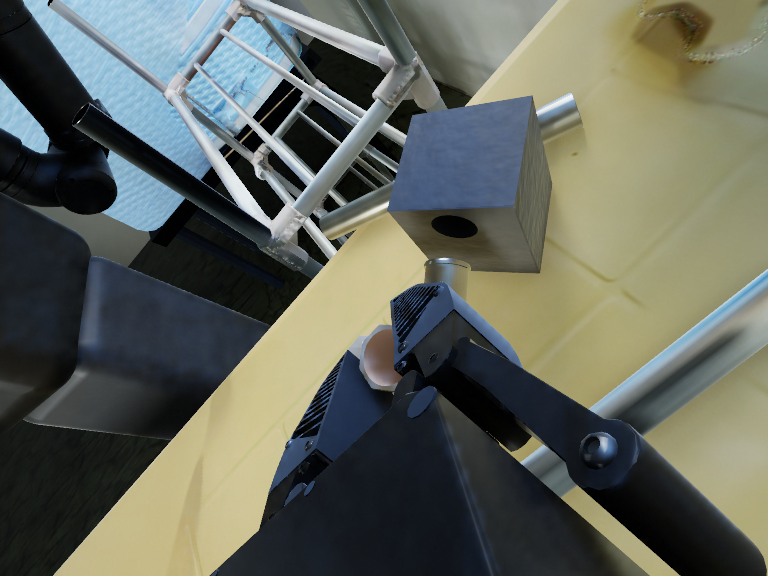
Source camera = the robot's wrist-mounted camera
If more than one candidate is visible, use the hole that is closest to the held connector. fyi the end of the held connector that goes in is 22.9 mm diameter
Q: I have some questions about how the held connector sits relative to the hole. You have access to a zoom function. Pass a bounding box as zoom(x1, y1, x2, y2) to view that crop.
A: zoom(390, 200, 490, 300)
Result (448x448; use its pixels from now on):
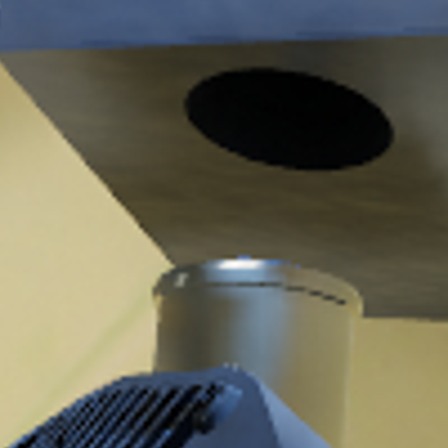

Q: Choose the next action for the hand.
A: Tilt the held connector's rear end 7° left and 6° toward the camera, pivoting on its leading end. Shift the held connector 0.7 mm away from the camera. Then slide it straight in.
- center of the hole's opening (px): (287, 122)
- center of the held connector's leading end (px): (259, 268)
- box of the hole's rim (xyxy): [185, 68, 392, 171]
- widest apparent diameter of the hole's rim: 210 px
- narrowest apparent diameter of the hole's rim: 97 px
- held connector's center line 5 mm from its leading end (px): (255, 312)
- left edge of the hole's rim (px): (184, 102)
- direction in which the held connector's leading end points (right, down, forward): [0.11, -0.97, 0.21]
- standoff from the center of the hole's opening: 18.6 mm
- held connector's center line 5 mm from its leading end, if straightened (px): (250, 309)
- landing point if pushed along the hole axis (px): (290, 119)
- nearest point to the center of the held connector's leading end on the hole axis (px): (256, 270)
